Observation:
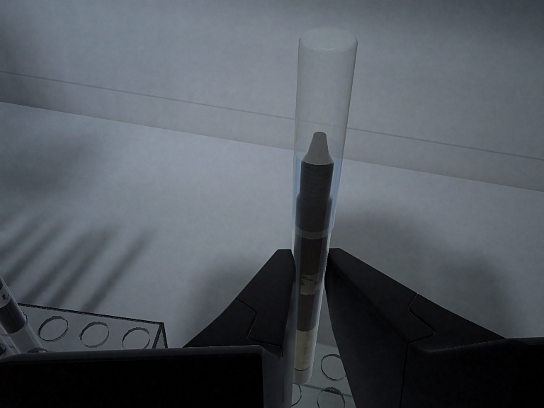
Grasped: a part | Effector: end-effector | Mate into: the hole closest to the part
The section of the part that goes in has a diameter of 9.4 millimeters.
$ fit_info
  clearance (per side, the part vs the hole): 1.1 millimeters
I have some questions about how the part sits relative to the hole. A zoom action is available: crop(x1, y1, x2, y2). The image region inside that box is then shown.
crop(250, 298, 360, 408)
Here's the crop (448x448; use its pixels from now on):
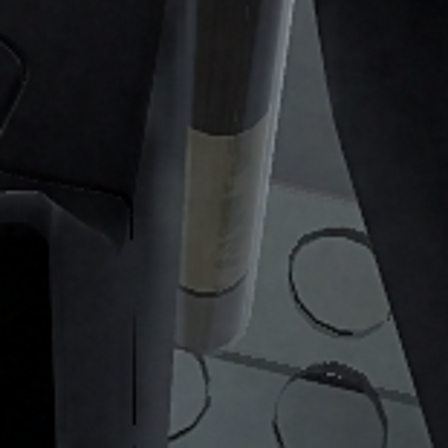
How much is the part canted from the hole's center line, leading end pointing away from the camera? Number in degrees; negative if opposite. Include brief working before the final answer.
If it were straight, the part would be seen about 25° from end-on
It's seen about 23° from end-on
Its upper end leans 25 - 23 = 2° closer to the camera, so its leading end points farther from the camera
=> 2
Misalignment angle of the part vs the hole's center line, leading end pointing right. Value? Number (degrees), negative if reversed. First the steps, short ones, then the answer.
Leading end at (201, 307)
30 mm back along its center line: (214, 155)
If it were straight, that would be at (246, 151)
The difference has a component of 30.4 px left
At about 12.16 px/mm, that's 30.4 / 12.16 = 2.5 mm
Its upper end leans asin(2.5 / 30) = 5° that way, so its leading end points right
=> 5
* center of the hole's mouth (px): (153, 378)
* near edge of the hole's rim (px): (137, 435)
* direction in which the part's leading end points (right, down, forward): [0.01, 0.72, 0.70]
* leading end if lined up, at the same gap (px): (173, 301)
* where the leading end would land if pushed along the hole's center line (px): (178, 384)
